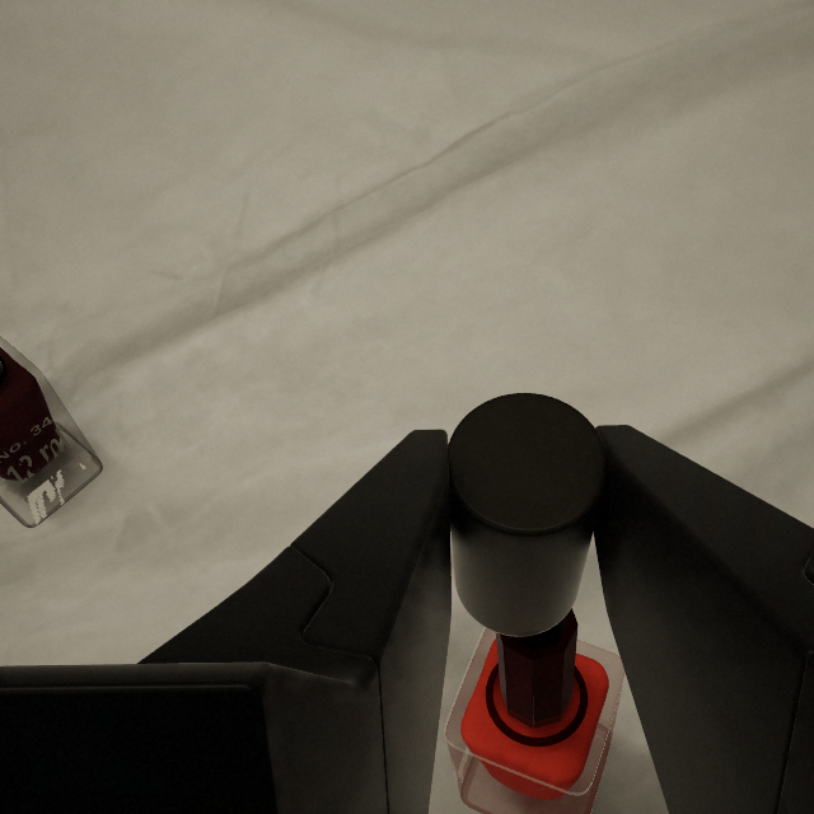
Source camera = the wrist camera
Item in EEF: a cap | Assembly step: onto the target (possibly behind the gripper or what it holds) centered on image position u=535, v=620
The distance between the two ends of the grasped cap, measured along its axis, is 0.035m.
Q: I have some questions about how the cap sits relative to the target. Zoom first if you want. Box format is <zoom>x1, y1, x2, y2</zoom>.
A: <zoom>210, 300, 640, 730</zoom>
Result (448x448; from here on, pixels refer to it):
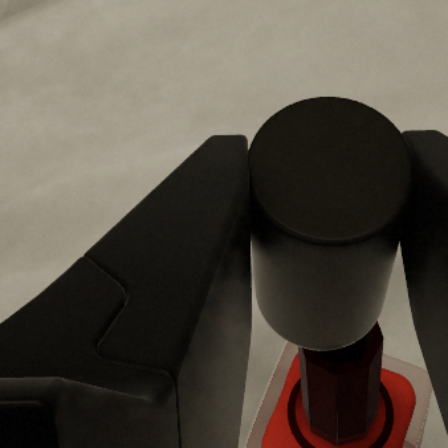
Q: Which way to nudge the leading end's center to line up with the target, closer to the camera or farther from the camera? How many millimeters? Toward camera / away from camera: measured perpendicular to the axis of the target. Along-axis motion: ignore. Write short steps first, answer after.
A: Leading end at [319, 287], target at [339, 333]
Gap along the axis ≈ 19.7 mm
Pushed straight on, it lands at [322, 349]
Its miss has a component of 16.2 px closer to the camera
Scale that way ≈ 6.39 px/mm
Offset = 16.2 / 6.39 = 2.5 mm
Final answer: farther, 2.5 mm
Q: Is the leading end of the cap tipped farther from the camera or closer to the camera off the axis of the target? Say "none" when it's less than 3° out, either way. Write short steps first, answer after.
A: If it were straight, the cap would be seen about 27° from end-on
It's seen about 20° from end-on
Its back end leans 27 - 20 = 7° closer to the camera, so its leading end points farther from the camera
Final answer: farther
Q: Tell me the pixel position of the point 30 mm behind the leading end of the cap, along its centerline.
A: [327, 186]
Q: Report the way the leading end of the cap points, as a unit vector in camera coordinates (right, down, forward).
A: [0.07, 0.51, 0.86]
